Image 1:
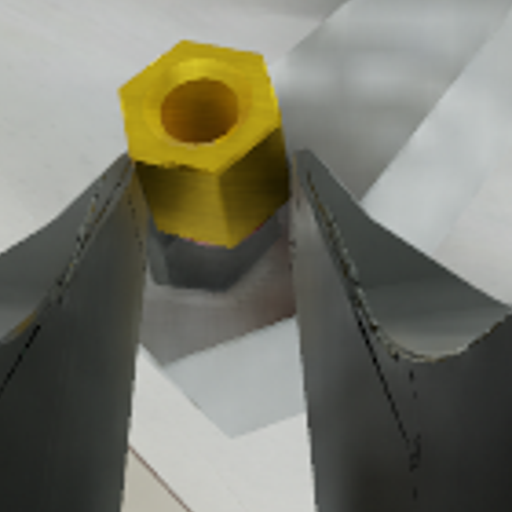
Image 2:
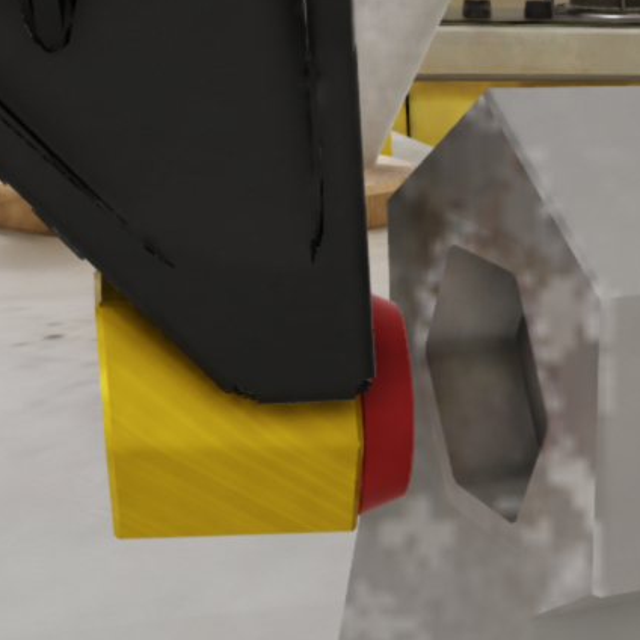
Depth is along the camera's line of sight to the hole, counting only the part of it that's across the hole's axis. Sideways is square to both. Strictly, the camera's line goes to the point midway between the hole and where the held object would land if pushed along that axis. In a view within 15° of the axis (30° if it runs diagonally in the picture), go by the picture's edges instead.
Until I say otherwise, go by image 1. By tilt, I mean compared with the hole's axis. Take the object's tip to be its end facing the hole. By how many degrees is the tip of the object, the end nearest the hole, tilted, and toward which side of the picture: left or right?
9° to the left
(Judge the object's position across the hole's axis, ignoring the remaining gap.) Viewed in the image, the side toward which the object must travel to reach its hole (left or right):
Left
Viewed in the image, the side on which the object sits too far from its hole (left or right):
Right
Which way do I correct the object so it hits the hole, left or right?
left
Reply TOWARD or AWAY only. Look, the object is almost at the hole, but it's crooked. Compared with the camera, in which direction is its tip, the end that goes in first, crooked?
AWAY
